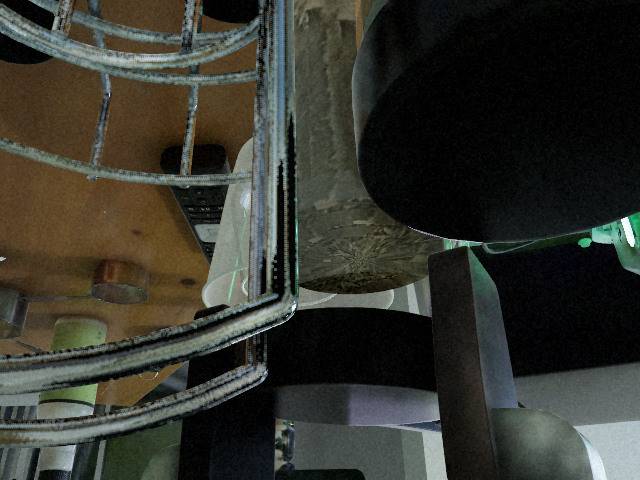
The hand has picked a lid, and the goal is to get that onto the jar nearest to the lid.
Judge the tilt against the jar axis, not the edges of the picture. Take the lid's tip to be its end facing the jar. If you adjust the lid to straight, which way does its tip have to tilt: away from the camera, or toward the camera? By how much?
Away from the camera, 2 degrees
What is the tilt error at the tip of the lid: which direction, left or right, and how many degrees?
Right, 3°
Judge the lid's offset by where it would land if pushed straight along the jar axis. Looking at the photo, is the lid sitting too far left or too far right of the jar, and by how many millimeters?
Too far left, 3 mm
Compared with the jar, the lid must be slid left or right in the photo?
Right
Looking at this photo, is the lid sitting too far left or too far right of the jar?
It's sitting too far left.
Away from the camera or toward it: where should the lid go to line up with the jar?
Toward it
